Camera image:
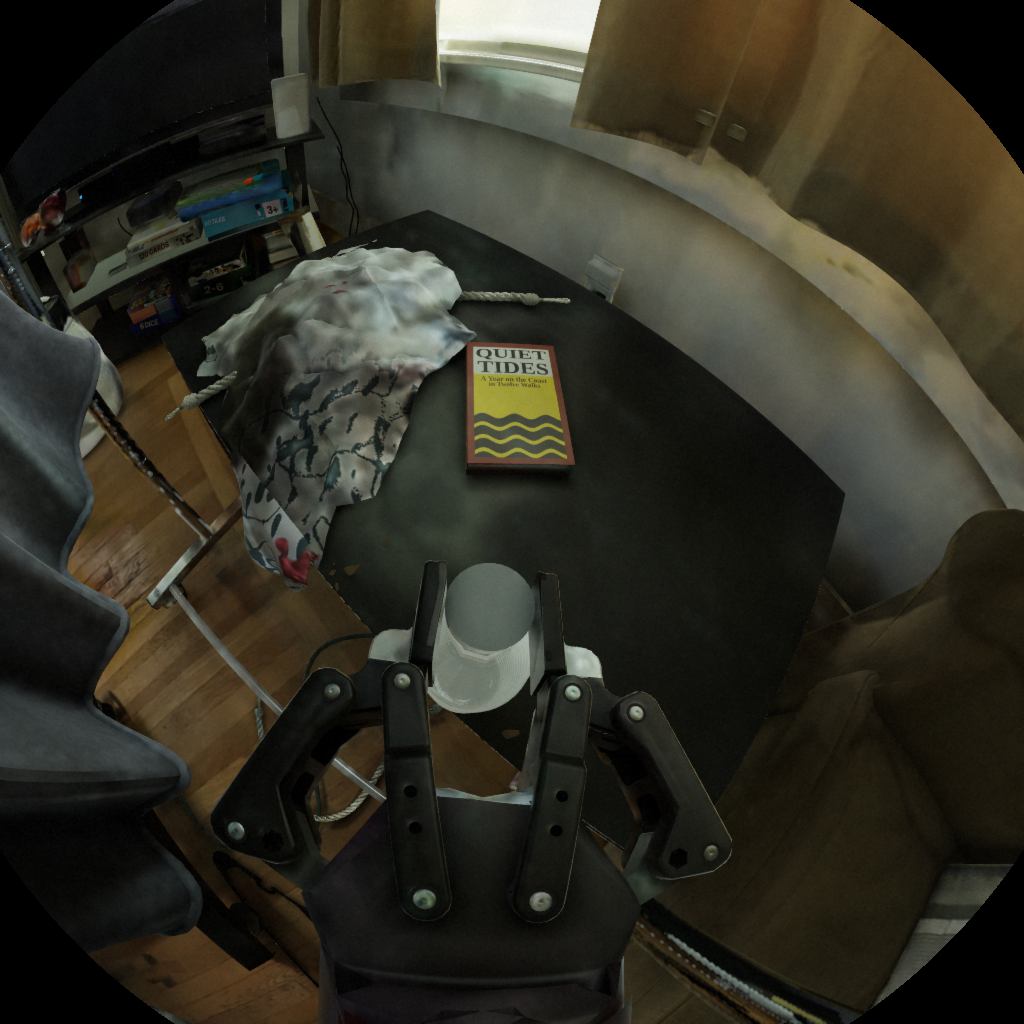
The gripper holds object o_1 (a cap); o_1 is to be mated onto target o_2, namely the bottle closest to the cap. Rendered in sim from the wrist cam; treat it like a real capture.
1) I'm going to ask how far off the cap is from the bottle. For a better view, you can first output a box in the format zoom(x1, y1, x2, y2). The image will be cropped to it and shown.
zoom(400, 530, 570, 700)
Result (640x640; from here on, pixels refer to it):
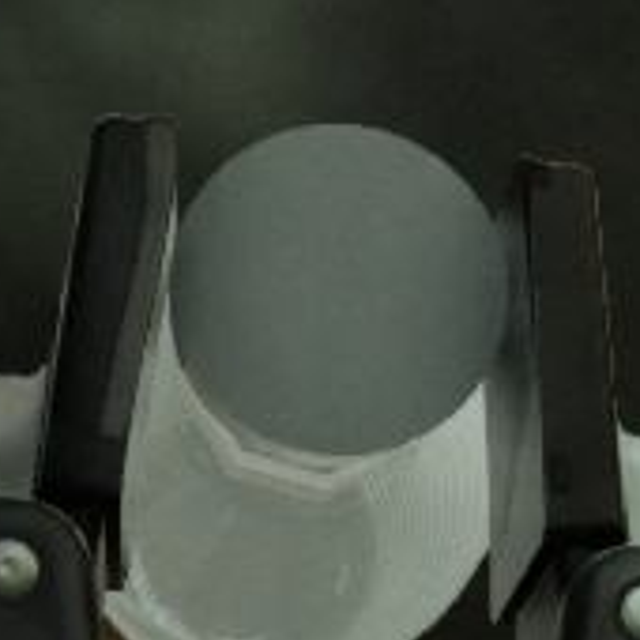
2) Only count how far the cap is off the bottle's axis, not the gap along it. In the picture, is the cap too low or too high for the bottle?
It's too high in the picture.
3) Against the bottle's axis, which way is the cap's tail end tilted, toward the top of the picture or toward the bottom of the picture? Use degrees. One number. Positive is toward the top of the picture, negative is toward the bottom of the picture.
-3.8
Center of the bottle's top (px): (312, 363)
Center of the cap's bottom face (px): (328, 310)
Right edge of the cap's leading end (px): (484, 316)
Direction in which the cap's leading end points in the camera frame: [-0.14, 0.40, 0.91]
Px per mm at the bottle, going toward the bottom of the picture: 10.2
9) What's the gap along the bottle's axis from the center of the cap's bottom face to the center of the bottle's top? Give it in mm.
Hard to tell from nearly end-on: probably 1 to 17 mm. A side view would settle it.
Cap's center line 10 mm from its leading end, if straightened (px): (338, 283)
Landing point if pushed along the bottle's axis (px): (324, 320)
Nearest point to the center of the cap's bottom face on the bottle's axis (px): (315, 355)
